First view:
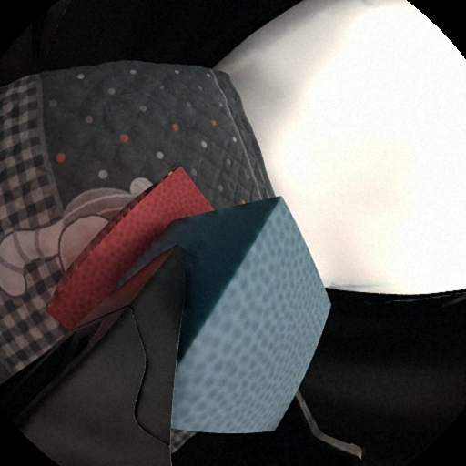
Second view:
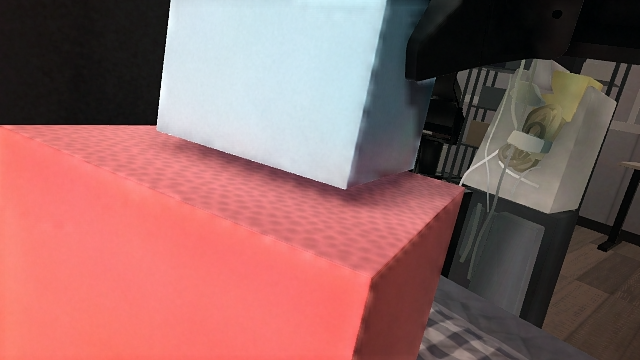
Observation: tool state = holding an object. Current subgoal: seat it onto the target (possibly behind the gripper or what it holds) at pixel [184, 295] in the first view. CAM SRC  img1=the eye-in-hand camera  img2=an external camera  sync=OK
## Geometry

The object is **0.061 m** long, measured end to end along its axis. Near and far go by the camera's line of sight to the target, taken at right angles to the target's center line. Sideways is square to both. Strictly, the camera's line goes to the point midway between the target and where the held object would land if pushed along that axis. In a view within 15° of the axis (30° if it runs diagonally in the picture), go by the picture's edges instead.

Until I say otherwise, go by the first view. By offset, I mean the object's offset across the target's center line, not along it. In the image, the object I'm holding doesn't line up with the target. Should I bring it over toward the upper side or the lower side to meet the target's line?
upper
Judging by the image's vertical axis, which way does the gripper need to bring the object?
Up
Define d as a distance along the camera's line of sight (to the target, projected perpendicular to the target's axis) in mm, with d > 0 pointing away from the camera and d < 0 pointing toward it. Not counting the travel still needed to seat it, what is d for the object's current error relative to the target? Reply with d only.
-5.2
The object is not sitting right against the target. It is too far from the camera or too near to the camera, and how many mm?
Too near to the camera, by 5.2 mm.
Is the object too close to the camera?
Yes.
